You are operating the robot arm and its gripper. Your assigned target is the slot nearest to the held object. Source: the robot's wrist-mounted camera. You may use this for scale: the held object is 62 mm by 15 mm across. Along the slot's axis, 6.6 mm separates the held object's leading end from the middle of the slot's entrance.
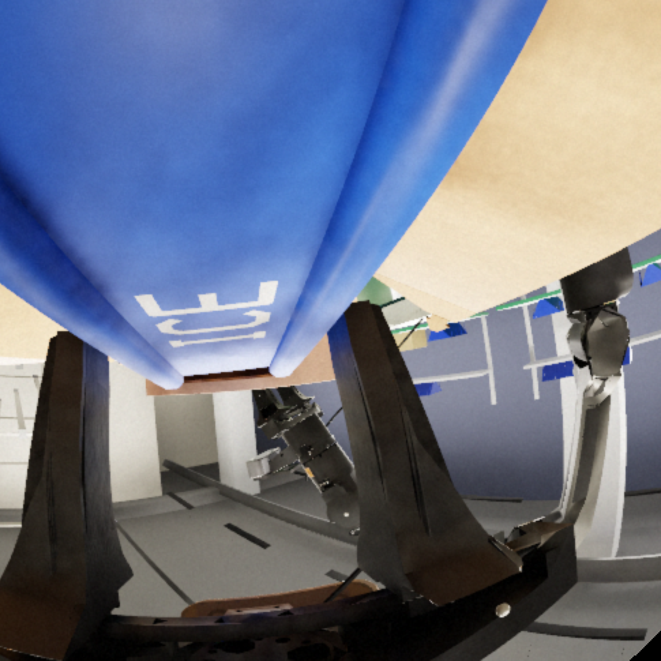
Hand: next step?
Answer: Swing the held object's rear end 9° toward the bottom of the picture, pivoting on its leading end. Shift the held object 1.7 mm to the right and 2.2 mm toward the top of the picture. Then guide it straight in.
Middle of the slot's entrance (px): (229, 364)
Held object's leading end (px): (225, 369)
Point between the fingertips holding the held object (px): (211, 306)
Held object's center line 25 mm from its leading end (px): (223, 360)
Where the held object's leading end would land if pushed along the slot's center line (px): (225, 368)
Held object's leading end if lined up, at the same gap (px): (229, 364)
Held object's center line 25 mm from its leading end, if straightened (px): (225, 369)
